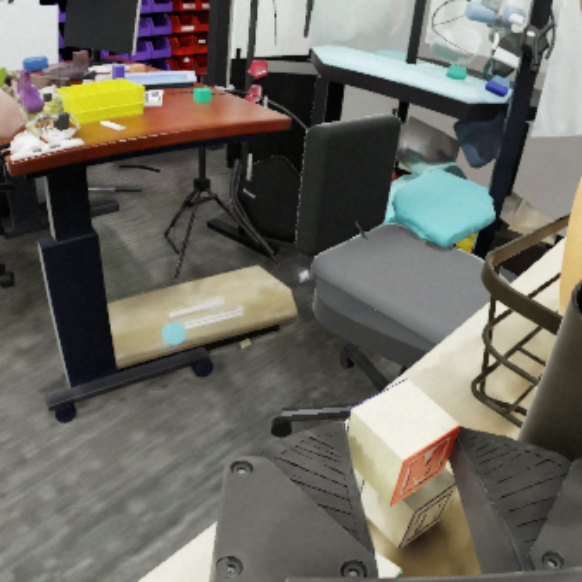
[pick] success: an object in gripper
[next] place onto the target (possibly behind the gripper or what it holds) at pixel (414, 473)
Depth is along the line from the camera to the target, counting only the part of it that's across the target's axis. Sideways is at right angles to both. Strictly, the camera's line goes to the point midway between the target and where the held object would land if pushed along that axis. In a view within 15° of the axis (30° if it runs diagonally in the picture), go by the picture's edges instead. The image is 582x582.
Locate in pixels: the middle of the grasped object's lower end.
x=393, y=464
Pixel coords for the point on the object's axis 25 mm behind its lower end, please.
x=404, y=424
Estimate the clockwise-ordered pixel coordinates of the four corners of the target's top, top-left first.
x=366, y=466, x=413, y=438, x=460, y=481, x=415, y=513
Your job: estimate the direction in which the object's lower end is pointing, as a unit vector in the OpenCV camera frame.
[-0.03, 0.71, 0.71]
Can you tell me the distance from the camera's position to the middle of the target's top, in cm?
23.4 cm
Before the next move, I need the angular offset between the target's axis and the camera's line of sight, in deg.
42 degrees
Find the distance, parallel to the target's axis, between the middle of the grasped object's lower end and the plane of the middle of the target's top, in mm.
11.2 mm
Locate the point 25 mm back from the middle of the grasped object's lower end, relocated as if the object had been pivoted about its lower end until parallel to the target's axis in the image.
x=407, y=421
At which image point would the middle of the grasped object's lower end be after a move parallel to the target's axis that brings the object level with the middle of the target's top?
x=387, y=481
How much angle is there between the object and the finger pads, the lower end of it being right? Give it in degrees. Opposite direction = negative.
0
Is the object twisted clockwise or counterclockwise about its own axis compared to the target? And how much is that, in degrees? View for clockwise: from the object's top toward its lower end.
clockwise, 2 degrees
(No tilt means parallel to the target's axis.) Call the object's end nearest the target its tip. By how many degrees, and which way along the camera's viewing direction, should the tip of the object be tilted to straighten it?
4° toward the camera
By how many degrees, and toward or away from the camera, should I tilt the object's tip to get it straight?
4 degrees, toward the camera.
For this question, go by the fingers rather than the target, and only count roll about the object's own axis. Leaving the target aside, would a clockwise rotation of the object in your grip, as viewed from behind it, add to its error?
No
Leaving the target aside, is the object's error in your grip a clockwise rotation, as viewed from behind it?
No
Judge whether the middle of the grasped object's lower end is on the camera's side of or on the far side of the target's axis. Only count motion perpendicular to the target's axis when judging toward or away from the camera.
camera's side
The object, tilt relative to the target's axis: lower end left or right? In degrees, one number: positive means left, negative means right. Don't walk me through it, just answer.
-2
